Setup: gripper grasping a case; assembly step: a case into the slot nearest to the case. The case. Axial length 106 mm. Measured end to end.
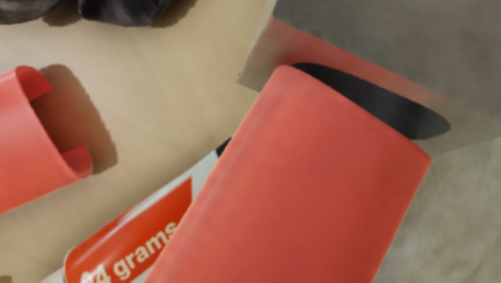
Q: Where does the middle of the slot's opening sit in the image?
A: (364, 104)
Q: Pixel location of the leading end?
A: (350, 117)
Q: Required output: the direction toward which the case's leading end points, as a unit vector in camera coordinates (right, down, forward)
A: [0.51, -0.79, 0.34]
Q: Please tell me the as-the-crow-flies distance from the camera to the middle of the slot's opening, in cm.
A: 9.6 cm
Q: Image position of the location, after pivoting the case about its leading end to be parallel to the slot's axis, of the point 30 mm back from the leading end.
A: (319, 248)
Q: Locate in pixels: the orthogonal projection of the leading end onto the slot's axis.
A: (360, 124)
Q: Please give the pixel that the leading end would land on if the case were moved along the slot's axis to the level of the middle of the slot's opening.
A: (355, 97)
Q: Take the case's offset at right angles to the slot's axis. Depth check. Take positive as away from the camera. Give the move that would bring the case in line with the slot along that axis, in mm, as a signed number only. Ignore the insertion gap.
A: +3
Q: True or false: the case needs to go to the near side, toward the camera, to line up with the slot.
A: False
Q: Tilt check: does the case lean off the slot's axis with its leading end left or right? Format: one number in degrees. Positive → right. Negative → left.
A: 14
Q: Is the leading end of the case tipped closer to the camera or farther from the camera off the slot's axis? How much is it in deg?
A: closer, 1°
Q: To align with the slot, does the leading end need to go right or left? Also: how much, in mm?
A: right, 3 mm
